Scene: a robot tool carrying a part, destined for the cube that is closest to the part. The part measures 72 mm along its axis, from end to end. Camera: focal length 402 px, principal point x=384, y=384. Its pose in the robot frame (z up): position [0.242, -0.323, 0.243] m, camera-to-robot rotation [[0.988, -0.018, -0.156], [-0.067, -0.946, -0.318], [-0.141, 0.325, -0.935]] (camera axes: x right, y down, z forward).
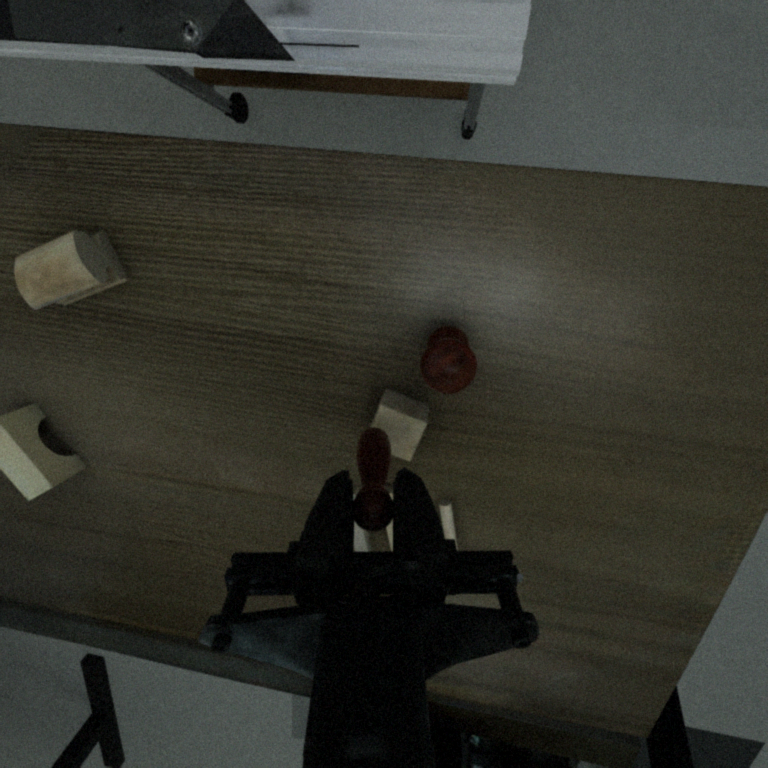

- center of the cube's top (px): x=395, y=434
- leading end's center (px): x=374, y=440
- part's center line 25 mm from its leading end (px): x=373, y=462
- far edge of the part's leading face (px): x=370, y=452
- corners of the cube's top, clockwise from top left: x=380, y=404, x=427, y=423, x=410, y=462, x=364, y=444
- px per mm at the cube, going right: 1.7
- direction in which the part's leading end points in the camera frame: [-0.02, -0.33, 0.94]
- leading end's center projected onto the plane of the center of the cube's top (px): x=376, y=432
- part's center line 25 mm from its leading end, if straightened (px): x=366, y=462
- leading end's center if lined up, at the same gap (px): x=393, y=441
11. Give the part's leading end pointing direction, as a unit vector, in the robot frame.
[-0.16, 0.01, -0.99]
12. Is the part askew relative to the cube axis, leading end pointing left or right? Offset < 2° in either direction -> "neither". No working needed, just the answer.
left
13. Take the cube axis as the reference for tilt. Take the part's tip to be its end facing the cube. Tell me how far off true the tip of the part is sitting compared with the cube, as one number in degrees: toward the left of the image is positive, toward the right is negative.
9°
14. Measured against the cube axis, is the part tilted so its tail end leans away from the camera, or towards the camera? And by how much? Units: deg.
2° towards
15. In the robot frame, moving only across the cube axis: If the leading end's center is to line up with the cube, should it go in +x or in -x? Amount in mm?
11.2 mm +x
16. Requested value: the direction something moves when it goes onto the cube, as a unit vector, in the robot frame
[0.00, 0.00, -1.00]
